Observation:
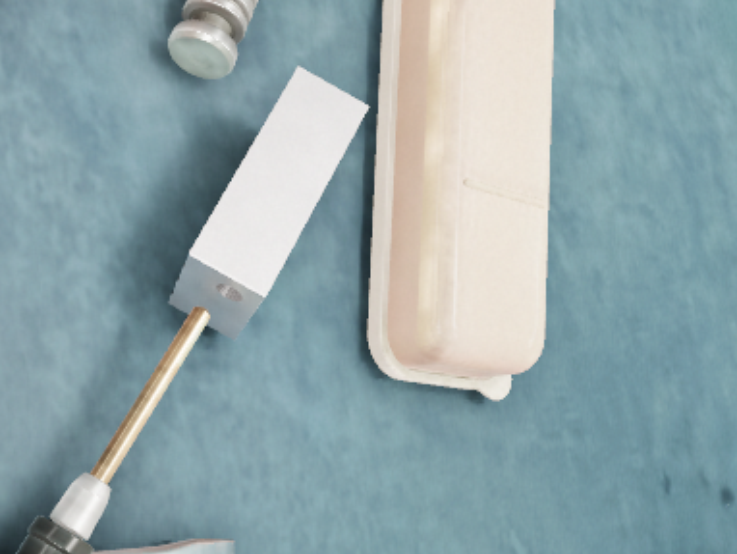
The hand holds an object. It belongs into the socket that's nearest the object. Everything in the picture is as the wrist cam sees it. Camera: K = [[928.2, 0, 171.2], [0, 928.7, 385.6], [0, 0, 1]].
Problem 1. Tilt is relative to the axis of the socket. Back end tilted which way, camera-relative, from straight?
Away from the camera.
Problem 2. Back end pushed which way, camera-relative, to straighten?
Toward the camera.
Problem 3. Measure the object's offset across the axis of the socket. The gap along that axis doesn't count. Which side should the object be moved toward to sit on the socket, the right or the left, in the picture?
right
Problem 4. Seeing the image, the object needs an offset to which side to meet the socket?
The right
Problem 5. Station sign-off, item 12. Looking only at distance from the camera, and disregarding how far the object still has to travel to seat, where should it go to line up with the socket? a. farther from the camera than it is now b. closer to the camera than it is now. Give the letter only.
b
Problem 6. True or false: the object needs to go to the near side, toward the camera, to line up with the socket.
True
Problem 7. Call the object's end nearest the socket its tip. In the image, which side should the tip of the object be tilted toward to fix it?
Left
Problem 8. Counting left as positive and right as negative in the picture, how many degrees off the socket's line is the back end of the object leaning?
2.2°
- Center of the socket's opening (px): (229, 292)
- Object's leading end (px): (204, 308)
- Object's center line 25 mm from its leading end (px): (145, 403)
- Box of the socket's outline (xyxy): [216, 283, 242, 301]
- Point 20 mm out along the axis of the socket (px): (186, 369)
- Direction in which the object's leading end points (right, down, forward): [0.51, -0.83, 0.24]
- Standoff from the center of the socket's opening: 4 mm
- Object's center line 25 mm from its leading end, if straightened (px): (150, 404)
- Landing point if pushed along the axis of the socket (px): (212, 293)
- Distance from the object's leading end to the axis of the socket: 6 mm
